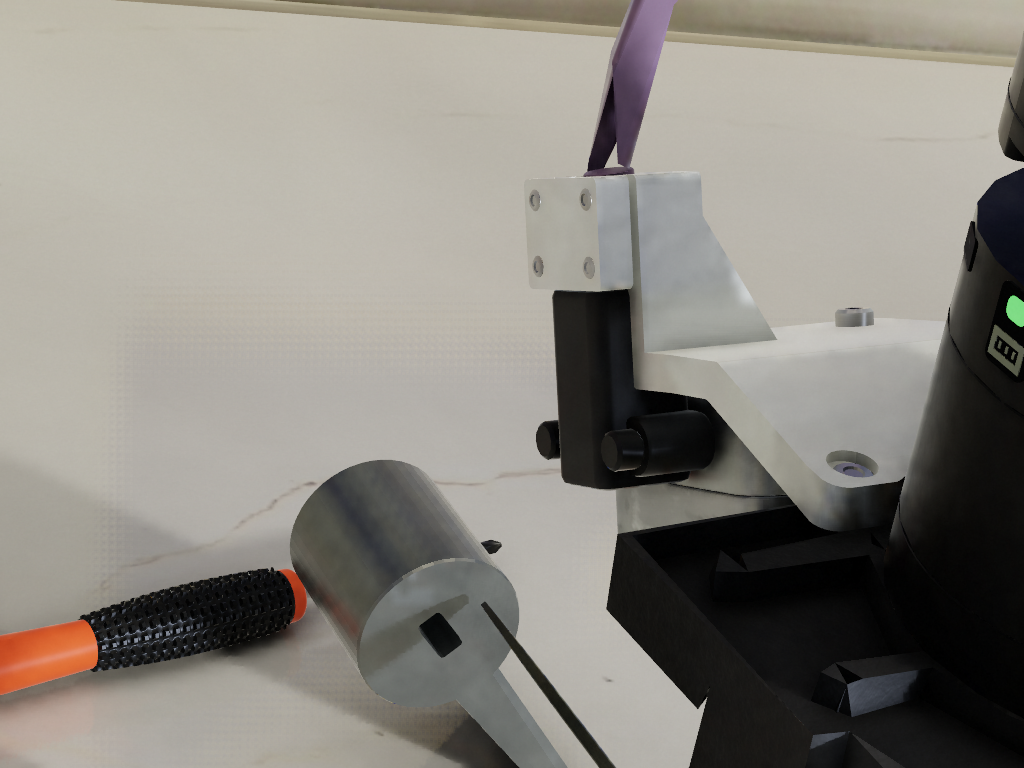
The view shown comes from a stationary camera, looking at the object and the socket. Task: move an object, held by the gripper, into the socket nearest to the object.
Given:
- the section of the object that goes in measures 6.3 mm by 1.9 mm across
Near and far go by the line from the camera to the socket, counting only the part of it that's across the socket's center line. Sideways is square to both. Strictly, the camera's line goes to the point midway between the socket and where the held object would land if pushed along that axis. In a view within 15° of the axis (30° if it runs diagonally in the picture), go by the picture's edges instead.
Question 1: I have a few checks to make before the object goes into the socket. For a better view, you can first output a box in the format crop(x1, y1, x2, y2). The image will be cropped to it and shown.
crop(360, 520, 600, 760)
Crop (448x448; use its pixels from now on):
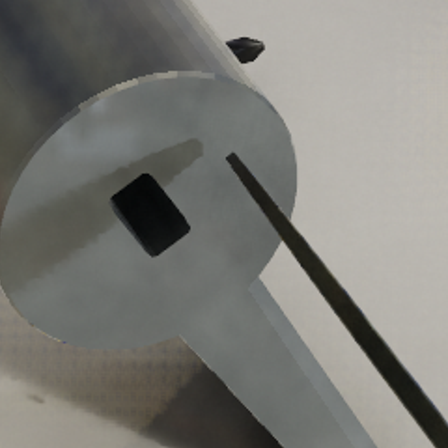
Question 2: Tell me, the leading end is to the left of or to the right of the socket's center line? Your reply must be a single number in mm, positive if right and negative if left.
9.3
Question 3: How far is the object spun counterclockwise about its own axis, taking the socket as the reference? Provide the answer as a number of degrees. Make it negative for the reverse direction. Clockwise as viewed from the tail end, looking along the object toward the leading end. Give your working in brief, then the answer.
Across its leading end, its midline runs from x=227, y=162 to x=237, y=155
Matched to the socket, that would run from x=227, y=162 to x=237, y=155
So it's rolled about 0°
Final answer: 0
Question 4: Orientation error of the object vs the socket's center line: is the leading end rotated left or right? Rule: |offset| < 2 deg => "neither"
neither
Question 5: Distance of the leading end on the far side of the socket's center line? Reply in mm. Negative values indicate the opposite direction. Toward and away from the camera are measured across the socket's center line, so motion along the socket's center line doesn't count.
-3.1
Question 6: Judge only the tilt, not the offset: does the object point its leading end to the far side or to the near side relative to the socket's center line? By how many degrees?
3 deg to the near side
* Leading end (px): x=232, y=158
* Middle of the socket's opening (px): x=149, y=215
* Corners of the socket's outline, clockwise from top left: x=105, y=201, x=147, y=169, x=193, y=228, x=152, y=260
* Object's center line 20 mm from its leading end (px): x=326, y=282
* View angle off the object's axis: 44 deg
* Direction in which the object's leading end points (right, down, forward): [-0.42, -0.49, 0.76]
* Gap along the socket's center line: 4.0 mm
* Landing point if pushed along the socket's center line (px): x=215, y=136
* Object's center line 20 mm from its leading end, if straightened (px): x=319, y=277
